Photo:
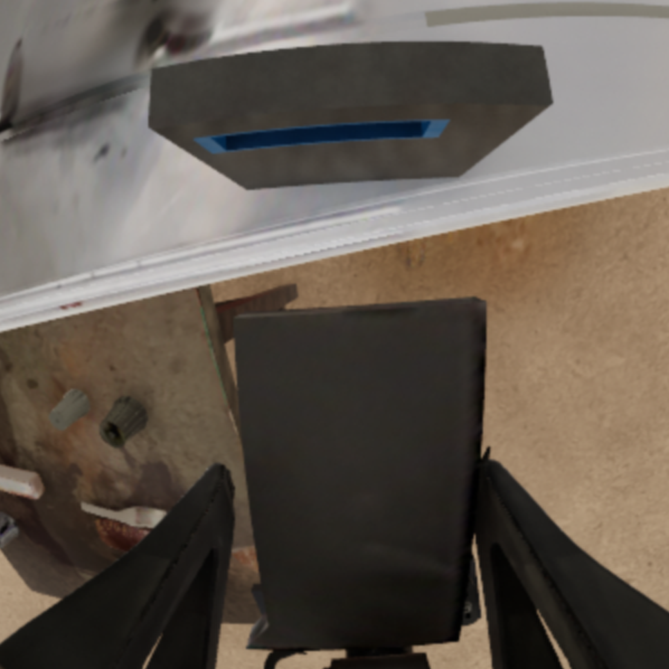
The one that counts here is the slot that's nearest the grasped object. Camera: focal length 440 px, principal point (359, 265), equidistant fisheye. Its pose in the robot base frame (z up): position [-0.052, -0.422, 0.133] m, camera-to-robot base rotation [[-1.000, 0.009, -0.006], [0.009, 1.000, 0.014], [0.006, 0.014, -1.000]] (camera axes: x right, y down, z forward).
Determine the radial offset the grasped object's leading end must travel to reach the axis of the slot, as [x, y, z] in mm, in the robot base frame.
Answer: [7.5, 0.4, -24.2]
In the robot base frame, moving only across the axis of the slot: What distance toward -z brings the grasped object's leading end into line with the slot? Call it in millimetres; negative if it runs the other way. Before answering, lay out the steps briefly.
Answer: Move to the right ≈ -6.6 mm, along [-1.00, -0.05, -0.04]
Move away from the viewer ≈ 24.5 mm, along [0.04, 0.00, -1.00]
z: -6.6 × -0.04 + 24.5 × -1.0 = -24.2 mm
=> 24.2
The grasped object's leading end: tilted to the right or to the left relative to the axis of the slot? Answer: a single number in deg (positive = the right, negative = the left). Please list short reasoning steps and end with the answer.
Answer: Leading end at (359, 307)
50 mm back along its center line: (373, 512)
If it were straight, that would be at (372, 514)
The difference has a component of 1.0 px to the right
At about 4.23 px/mm, that's 1.0 / 4.23 = 0.2 mm
Its tail end leans asin(0.2 / 50) = 0° that way
=> 0
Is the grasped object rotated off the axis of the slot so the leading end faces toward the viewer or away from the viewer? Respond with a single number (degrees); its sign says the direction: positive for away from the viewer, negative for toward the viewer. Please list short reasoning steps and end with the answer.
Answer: Leading end at (359, 307)
50 mm back along its center line: (373, 512)
If it were straight, that would be at (372, 514)
The difference has a component of 2.1 px away from the viewer
At about 2.2 px/mm, that's 2.1 / 2.2 = 1.0 mm
Its tail end leans asin(1.0 / 50) = 1° that way, so its leading end points toward the viewer
=> -1
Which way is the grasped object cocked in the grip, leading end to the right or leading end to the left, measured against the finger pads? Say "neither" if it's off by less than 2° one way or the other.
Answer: left
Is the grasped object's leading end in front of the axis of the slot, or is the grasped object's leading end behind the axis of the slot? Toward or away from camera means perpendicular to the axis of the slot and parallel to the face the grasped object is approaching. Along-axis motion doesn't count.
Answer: in front
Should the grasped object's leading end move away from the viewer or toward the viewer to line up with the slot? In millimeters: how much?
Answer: away, 24.5 mm
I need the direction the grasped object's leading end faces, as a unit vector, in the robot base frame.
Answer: [0.06, -1.00, 0.02]
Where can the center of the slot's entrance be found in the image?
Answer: (321, 134)
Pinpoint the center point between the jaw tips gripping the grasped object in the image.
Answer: (354, 482)
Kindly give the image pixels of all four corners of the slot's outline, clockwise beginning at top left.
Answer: (210, 137), (431, 121), (422, 136), (226, 150)
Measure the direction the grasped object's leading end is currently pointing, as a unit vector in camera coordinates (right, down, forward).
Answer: [-0.07, -1.00, -0.03]
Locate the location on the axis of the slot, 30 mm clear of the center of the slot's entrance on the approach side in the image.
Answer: (327, 244)
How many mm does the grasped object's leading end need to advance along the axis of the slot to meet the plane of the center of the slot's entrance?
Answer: 44.4 mm
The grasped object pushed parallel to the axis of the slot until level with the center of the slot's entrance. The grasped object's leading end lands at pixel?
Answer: (346, 101)
